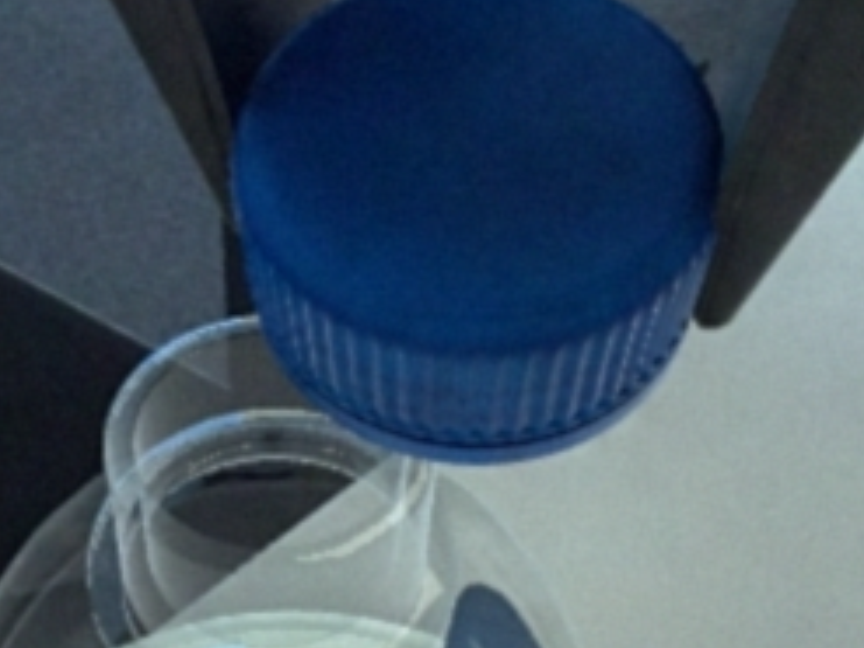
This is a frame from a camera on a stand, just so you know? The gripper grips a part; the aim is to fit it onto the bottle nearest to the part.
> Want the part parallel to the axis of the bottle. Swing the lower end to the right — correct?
No
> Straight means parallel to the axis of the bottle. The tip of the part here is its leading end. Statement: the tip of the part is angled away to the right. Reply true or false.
true
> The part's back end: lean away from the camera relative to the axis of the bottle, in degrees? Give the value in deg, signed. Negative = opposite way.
-16
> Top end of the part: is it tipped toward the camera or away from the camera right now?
toward
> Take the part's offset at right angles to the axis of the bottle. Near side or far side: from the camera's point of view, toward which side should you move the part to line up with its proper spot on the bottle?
Near side
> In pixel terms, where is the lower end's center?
(467, 265)
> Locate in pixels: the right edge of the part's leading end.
(690, 269)
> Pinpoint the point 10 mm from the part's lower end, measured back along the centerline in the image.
(470, 184)
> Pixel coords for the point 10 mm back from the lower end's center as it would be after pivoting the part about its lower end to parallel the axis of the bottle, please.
(481, 155)
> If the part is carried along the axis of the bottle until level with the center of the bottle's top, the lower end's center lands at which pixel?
(449, 397)
